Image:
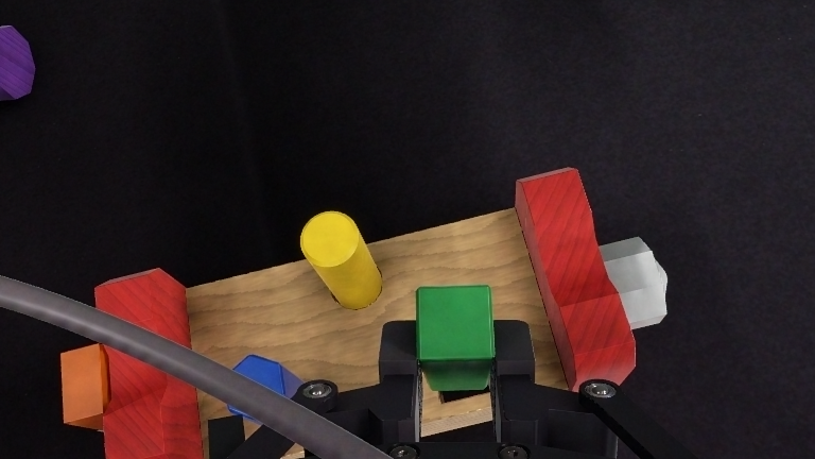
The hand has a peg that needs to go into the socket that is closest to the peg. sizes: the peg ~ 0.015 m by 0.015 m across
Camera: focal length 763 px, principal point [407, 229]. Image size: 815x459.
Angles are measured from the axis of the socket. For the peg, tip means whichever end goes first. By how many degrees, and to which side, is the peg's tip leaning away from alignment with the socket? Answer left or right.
3 degrees, left
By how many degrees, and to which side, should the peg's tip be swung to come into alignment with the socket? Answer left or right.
3 degrees, right
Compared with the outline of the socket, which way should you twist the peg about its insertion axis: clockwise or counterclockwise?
Twist it counterclockwise.
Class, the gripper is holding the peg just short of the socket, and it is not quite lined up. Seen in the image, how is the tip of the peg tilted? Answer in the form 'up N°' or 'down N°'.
up 3°
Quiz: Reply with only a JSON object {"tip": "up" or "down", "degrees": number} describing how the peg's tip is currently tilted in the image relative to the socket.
{"tip": "up", "degrees": 3}
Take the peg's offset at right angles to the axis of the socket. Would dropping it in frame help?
No
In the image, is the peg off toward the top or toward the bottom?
Bottom
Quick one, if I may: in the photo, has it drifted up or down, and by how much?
Down, 2 mm
